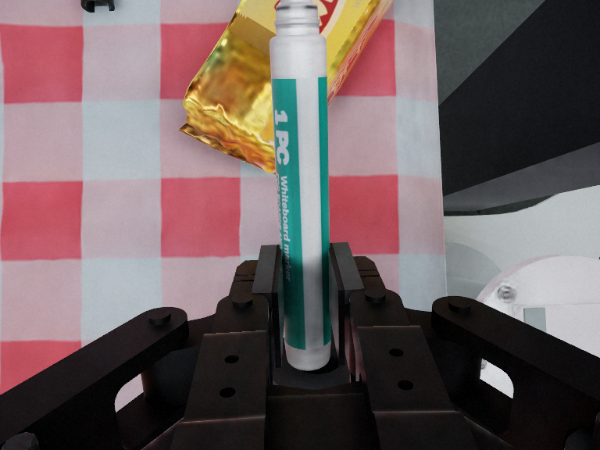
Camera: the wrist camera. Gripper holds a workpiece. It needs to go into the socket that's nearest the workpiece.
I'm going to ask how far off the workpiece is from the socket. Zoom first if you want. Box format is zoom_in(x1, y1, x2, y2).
zoom_in(150, 190, 410, 450)
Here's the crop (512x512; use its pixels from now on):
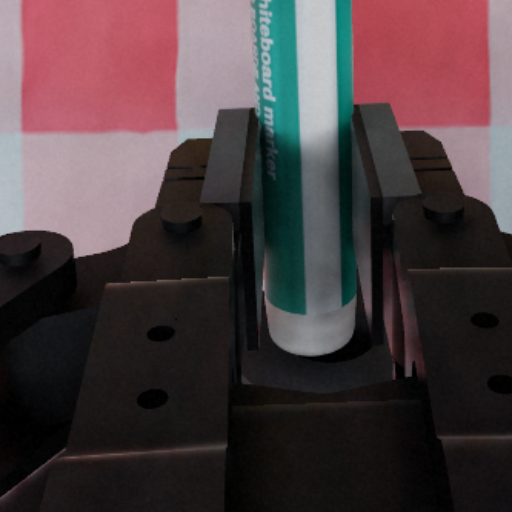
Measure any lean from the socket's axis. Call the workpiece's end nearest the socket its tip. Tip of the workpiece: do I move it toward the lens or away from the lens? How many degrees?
Away from the lens, 2°
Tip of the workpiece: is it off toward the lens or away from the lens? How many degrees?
Toward the lens, 2°
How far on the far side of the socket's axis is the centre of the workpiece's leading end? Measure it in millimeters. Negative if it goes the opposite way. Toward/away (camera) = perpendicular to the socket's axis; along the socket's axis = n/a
-3.3
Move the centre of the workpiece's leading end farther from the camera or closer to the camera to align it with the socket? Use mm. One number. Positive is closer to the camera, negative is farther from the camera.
-3.3
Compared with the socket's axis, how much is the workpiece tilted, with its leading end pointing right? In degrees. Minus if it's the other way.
1
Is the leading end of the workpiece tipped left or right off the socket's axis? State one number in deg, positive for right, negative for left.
1
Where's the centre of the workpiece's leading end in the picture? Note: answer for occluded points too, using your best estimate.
(311, 333)
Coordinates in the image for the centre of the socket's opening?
(330, 332)
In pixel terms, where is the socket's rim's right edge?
(376, 332)
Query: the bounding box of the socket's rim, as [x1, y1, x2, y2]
[283, 305, 376, 362]
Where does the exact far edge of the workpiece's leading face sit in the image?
(311, 309)
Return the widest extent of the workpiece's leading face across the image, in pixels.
85
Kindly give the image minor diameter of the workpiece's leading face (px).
50
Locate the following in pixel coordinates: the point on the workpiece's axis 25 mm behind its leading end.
(307, 202)
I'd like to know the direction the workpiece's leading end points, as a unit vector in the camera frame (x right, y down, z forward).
[0.03, 0.94, 0.33]
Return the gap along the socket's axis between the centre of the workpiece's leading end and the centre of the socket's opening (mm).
2.2
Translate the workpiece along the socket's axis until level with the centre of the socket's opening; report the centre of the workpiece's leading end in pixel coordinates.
(312, 344)
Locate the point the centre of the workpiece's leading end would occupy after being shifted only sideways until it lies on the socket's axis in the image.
(330, 322)
